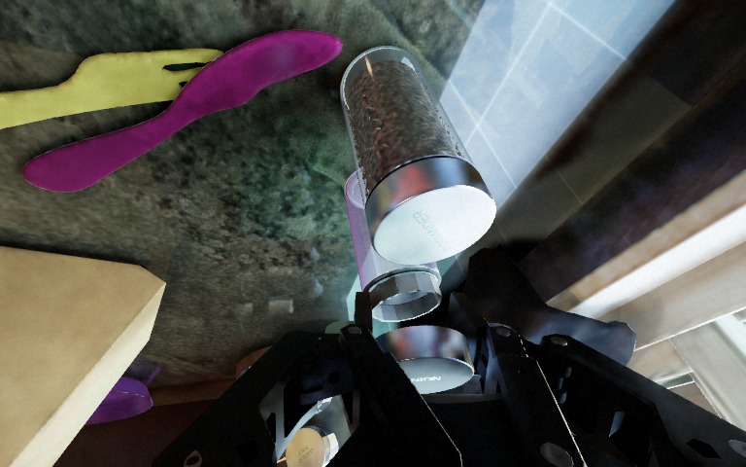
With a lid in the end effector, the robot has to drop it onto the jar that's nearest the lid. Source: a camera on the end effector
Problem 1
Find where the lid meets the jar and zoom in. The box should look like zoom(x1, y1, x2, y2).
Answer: zoom(330, 220, 530, 420)
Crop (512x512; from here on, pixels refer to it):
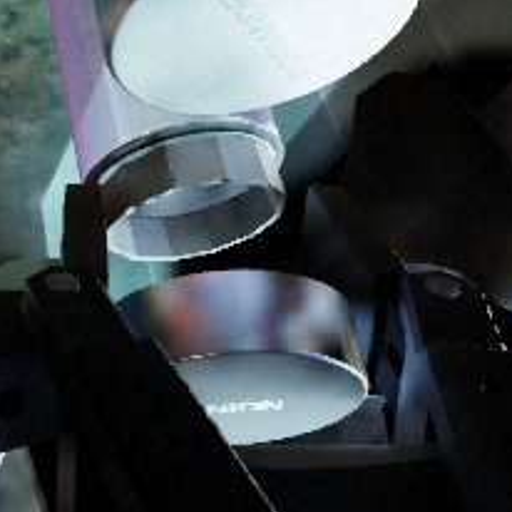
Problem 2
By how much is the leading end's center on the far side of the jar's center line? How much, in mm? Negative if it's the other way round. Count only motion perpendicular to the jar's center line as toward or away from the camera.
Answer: -14.3
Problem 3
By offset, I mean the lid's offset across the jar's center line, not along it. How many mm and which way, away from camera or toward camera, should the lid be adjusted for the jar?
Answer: 14.3 mm away from the camera.
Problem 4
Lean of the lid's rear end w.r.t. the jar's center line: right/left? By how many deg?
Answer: Left, 7°
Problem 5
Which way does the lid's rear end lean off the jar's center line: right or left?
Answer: Left
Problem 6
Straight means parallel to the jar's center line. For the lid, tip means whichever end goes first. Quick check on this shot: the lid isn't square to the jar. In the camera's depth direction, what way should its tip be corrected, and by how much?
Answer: Toward the camera, 8°
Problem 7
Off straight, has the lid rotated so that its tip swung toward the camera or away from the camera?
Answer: Away from the camera
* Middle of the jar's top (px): (195, 223)
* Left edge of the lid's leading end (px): (97, 342)
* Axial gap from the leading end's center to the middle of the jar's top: 25.0 mm
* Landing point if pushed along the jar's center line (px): (187, 195)
